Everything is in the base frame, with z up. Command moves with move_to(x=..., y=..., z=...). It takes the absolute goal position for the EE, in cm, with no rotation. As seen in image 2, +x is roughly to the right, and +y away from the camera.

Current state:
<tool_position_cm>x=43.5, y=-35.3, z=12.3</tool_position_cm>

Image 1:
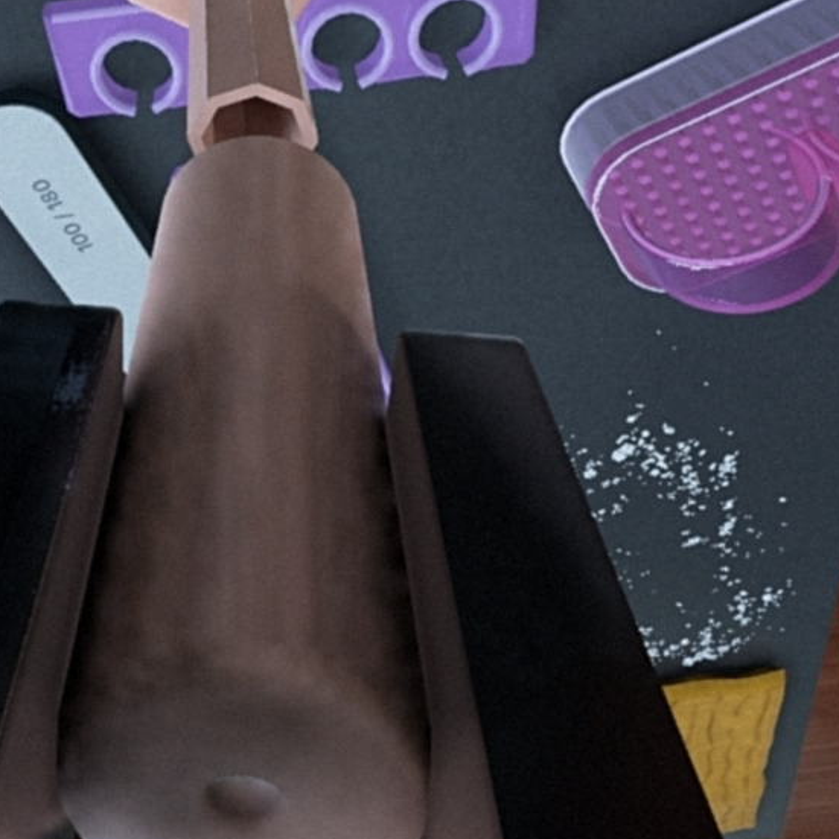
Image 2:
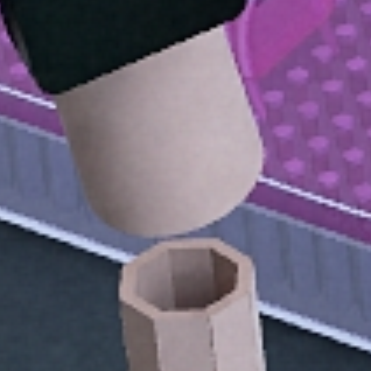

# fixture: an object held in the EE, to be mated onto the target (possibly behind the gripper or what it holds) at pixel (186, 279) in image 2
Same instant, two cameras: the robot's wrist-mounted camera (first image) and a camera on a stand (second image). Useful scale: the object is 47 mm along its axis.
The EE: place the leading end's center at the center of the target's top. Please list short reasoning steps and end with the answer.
Now at x=43.5, y=-35.3, z=12.3
Move by x=0.0, y=0.0, z=-1.4
x: 43.5 + 0.0 = 43.5
y: -35.3 + 0.0 = -35.3
z: 12.3 - 1.4 = 10.9
Answer: move_to(x=43.5, y=-35.3, z=10.9)
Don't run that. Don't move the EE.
move_to(x=43.5, y=-35.3, z=12.3)
